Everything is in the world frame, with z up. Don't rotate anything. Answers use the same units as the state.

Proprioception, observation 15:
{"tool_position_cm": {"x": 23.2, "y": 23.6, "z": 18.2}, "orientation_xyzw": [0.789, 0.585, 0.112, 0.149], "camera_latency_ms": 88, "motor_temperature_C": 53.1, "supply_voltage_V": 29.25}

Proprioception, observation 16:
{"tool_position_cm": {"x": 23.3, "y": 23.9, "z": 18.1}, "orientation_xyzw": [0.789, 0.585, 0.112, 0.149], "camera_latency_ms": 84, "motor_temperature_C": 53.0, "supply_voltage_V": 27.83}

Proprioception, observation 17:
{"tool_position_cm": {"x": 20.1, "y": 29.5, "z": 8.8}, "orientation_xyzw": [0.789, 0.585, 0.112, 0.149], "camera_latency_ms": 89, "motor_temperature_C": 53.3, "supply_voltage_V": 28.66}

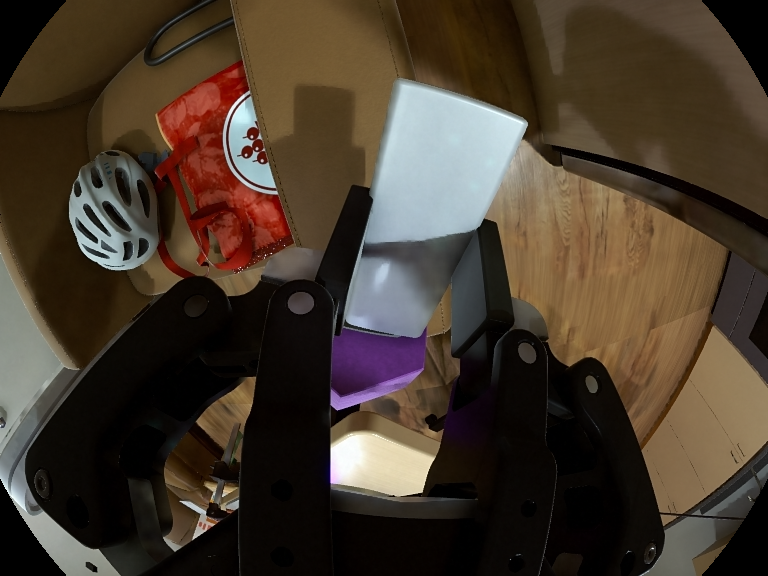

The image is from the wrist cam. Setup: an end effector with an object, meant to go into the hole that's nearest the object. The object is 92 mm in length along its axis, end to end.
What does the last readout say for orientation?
[0.789, 0.585, 0.112, 0.149]
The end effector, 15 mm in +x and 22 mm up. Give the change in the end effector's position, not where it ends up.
{"x": 1.5, "y": 0.0, "z": 2.2}
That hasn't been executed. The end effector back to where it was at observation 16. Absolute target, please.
{"x": 23.3, "y": 23.9, "z": 18.1}
